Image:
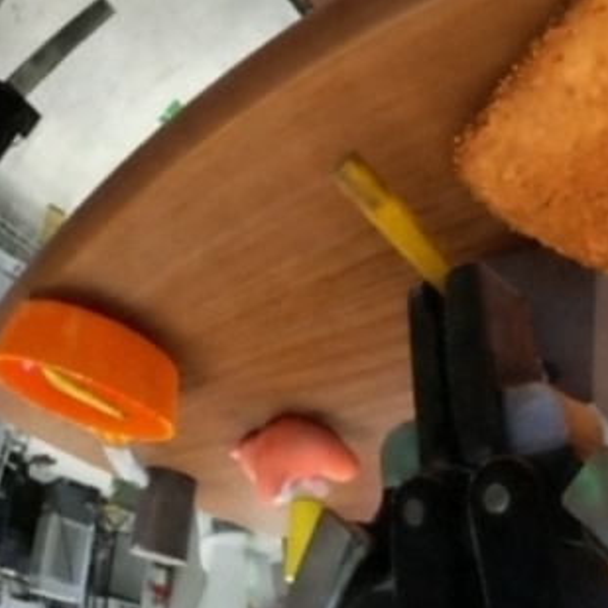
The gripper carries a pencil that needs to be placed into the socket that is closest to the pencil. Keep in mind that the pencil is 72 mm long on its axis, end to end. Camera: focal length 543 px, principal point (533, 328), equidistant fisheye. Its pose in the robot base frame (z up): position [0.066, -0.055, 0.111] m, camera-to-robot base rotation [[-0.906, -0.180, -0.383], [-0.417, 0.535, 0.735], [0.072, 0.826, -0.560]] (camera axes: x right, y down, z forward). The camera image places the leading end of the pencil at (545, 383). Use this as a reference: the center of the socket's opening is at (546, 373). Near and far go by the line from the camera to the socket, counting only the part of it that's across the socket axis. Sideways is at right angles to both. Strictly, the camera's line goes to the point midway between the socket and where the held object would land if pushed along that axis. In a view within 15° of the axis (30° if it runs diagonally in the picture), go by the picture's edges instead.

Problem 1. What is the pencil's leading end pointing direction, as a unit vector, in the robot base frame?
[-0.80, 0.59, 0.14]
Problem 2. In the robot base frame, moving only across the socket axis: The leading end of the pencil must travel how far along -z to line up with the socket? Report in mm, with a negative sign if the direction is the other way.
3.6
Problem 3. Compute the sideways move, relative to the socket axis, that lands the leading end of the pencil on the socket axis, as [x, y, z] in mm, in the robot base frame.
[0.0, 0.0, -3.6]
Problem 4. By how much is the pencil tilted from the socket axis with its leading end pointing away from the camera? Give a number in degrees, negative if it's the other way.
-9.7
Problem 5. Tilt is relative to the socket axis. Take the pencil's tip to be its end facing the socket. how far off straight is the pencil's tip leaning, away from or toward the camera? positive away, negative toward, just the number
-9.7°
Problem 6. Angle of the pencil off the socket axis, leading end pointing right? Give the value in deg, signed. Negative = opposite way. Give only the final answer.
0.1
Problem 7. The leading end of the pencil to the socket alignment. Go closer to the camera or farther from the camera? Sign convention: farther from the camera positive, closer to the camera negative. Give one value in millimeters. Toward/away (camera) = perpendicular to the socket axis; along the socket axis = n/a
3.0
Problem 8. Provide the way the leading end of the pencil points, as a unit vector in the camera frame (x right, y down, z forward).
[0.49, 0.57, 0.66]
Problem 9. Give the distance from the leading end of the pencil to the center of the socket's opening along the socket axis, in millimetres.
1.4 mm
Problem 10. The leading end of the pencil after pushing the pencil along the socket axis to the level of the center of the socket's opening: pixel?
(547, 386)
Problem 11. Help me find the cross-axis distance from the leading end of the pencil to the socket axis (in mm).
3.6 mm
